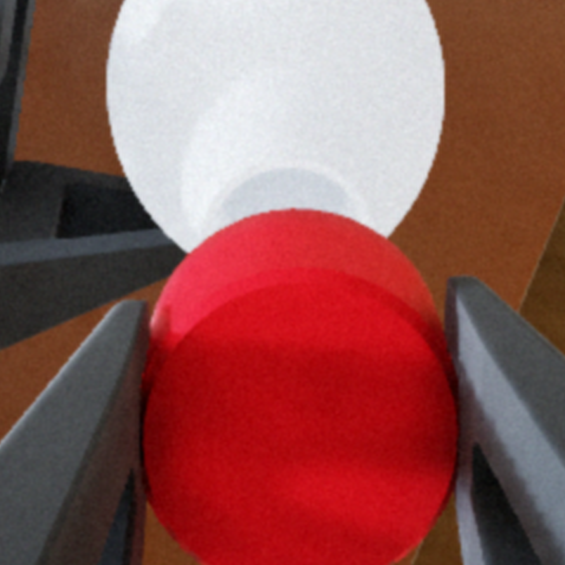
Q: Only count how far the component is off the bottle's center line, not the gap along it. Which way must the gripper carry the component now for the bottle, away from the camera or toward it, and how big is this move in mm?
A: Away from the camera, 3.1 mm.
